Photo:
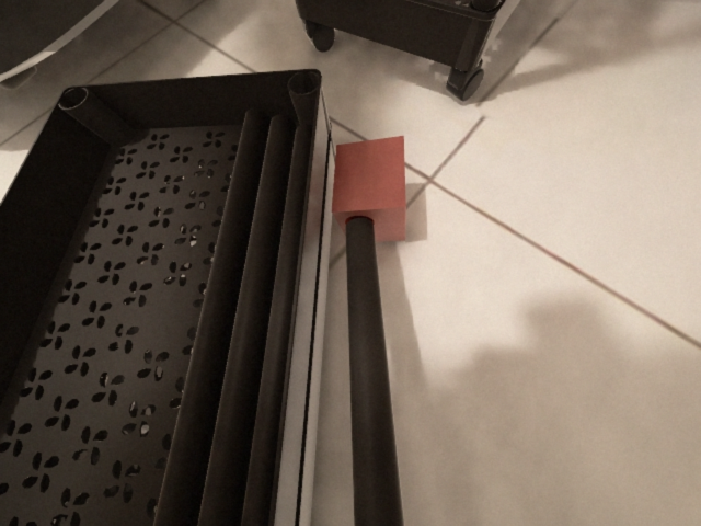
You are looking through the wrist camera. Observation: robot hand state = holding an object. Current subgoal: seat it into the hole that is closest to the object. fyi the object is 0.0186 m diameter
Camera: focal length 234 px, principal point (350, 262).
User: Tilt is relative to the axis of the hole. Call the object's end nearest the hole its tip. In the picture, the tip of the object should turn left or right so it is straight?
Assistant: right
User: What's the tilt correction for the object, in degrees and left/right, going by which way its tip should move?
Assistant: 5° right
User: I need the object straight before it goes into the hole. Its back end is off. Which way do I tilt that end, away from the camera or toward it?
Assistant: Away from the camera.
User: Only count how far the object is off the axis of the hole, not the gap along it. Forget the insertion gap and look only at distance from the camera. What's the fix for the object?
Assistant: Move it away from the camera.
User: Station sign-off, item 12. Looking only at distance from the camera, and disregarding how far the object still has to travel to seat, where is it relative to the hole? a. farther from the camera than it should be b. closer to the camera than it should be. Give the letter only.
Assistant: b
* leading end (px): (359, 226)
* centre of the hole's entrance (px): (359, 222)
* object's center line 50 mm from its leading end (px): (364, 298)
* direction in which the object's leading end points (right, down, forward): [-0.03, -0.87, 0.49]
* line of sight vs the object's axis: 52 degrees
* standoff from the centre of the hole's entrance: 0.005 m
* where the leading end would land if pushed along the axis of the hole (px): (359, 219)
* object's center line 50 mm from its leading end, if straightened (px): (356, 302)
